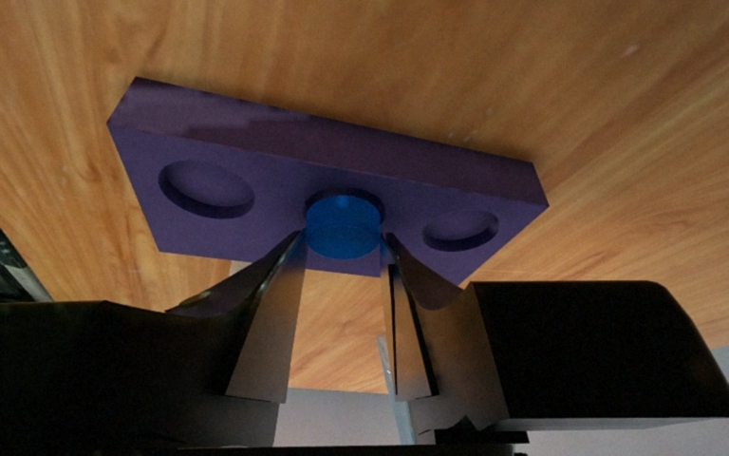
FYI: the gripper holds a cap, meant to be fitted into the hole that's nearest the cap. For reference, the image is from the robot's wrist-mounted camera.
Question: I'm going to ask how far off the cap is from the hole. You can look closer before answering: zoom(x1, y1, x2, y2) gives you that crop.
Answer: zoom(250, 120, 400, 270)
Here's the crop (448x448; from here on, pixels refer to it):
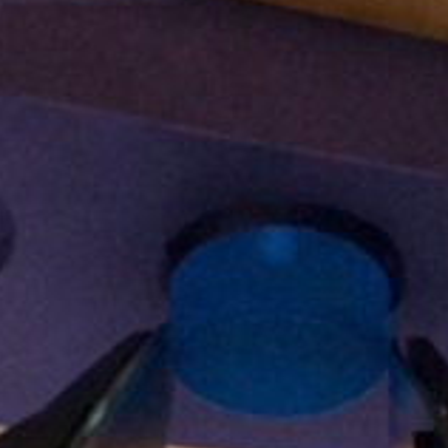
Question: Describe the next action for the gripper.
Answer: Move the cap 4.9 mm away from the camera. Then push it straight in.
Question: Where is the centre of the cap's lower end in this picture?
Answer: (280, 295)
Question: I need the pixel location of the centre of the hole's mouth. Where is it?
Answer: (282, 281)
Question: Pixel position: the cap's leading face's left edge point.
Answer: (170, 292)
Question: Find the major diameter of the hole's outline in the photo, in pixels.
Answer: 249 px
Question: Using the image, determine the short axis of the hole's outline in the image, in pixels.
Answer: 149 px
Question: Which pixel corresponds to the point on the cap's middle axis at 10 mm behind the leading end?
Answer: (279, 355)
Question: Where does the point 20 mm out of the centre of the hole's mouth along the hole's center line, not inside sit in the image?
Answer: (279, 400)
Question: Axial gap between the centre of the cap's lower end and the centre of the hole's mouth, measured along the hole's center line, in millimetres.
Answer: 5.9 mm
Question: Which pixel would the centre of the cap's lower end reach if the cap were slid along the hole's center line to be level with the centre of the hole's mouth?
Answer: (281, 261)
